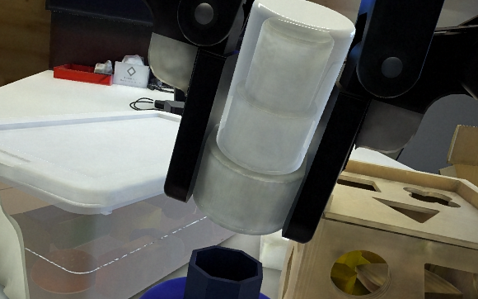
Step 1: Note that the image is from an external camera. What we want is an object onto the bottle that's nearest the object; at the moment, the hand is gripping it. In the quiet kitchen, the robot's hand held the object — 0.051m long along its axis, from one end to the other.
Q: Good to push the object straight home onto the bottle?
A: Not yet. Tilt the object's top 6° left and 19° farther from the camera, pivoting on its leading end. Shift the object 1.0 mm left and 1.3 mm closer to the camera. Then guide it straight on.
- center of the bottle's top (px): (226, 263)
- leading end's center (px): (241, 199)
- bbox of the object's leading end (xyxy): [192, 168, 290, 236]
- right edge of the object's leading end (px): (291, 213)
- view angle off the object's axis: 53°
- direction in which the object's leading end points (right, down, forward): [-0.21, 0.78, 0.59]
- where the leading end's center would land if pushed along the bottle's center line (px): (230, 261)
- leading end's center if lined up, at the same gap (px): (237, 200)
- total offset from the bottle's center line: 1.7 mm
